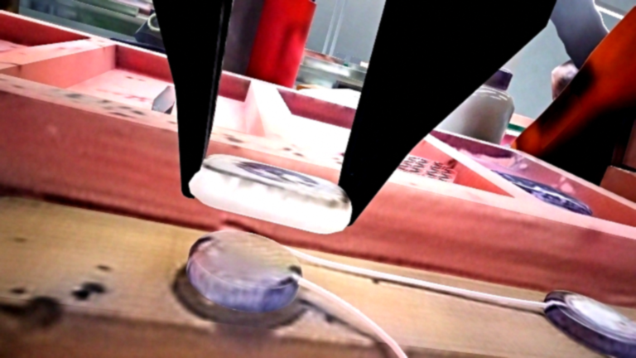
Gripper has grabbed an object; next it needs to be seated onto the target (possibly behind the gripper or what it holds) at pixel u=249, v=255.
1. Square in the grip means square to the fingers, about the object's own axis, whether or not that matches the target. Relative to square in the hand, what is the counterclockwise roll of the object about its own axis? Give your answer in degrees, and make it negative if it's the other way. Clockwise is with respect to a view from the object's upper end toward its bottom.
-8

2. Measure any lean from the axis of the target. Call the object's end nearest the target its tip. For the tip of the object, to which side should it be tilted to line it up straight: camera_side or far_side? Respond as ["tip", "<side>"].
["tip", "far_side"]

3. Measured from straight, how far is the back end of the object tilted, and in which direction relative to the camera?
8°, away from the camera

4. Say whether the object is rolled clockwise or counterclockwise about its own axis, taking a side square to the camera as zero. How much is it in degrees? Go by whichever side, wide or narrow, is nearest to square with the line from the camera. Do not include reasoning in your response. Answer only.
0 degrees

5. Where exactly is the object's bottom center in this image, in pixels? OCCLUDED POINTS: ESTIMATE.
(268, 207)

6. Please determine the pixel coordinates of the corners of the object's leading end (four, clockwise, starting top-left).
(183, 202), (209, 180), (332, 211), (343, 242)

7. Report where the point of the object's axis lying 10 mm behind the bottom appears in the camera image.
(277, 175)

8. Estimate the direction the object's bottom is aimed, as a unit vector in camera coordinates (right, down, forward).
[-0.26, 0.96, 0.14]

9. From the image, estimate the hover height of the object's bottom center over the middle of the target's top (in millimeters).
16.8 mm

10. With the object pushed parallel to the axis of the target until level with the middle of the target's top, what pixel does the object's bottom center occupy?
(255, 256)
